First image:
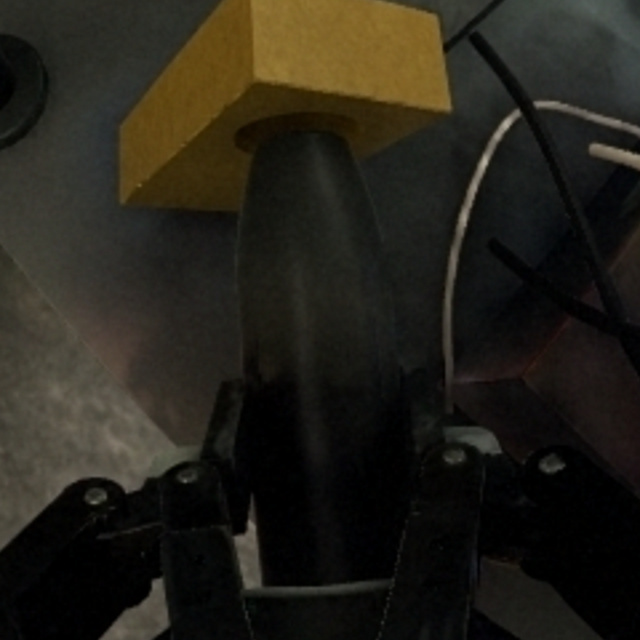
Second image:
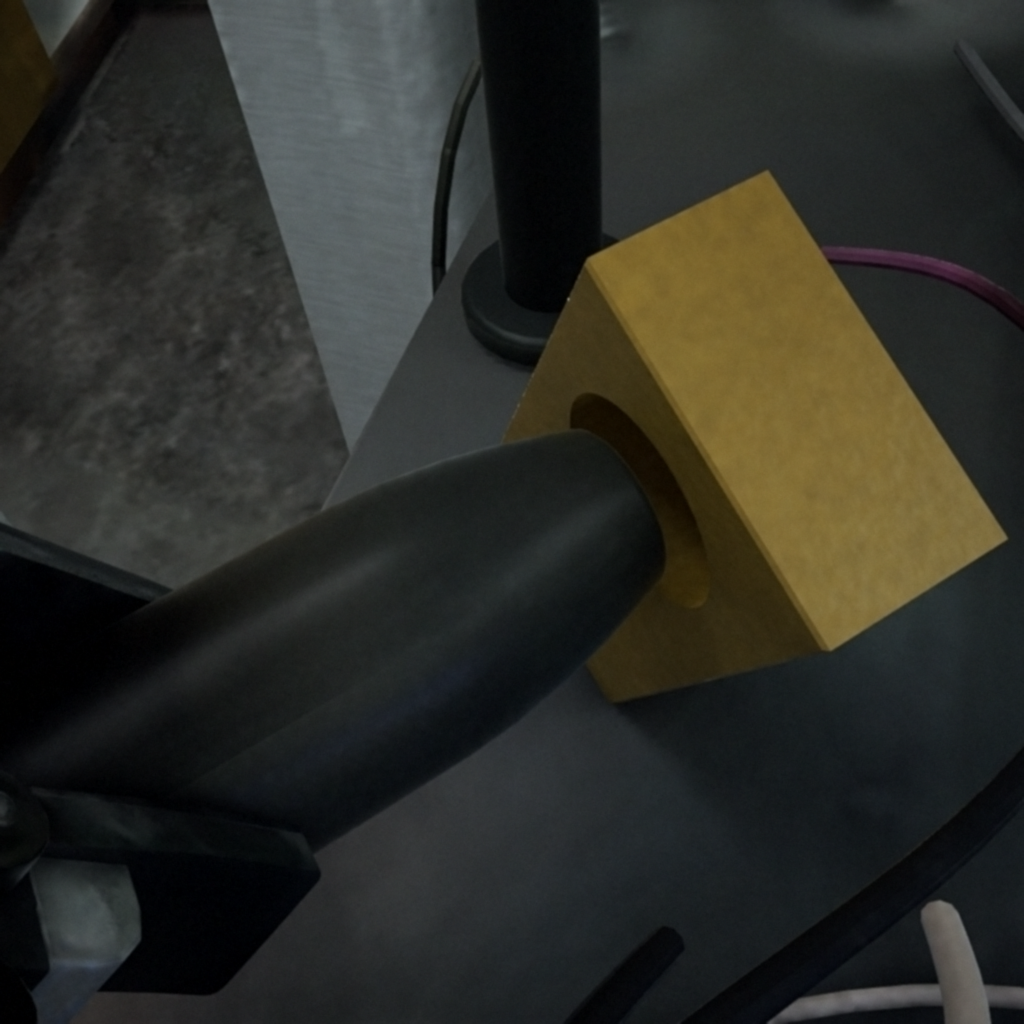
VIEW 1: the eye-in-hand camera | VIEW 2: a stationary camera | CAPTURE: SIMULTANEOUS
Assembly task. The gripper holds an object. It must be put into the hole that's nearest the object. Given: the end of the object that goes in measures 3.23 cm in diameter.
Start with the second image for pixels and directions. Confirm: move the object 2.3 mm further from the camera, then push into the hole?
Yes. It's already straight, so go ahead.
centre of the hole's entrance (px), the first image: (298, 136)
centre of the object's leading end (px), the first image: (300, 142)
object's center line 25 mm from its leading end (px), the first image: (308, 236)
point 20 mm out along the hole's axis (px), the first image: (303, 209)
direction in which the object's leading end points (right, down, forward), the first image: [-0.09, -0.97, 0.22]
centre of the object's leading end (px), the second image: (621, 501)
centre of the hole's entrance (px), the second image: (635, 501)
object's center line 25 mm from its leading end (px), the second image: (474, 587)
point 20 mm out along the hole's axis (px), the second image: (519, 566)
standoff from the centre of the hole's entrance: 2.6 mm
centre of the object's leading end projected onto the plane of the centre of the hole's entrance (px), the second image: (636, 492)
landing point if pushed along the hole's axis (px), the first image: (299, 133)
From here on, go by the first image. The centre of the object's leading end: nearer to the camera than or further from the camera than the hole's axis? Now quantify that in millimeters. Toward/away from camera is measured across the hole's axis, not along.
nearer, 2.5 mm
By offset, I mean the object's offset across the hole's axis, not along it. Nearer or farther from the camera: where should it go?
farther
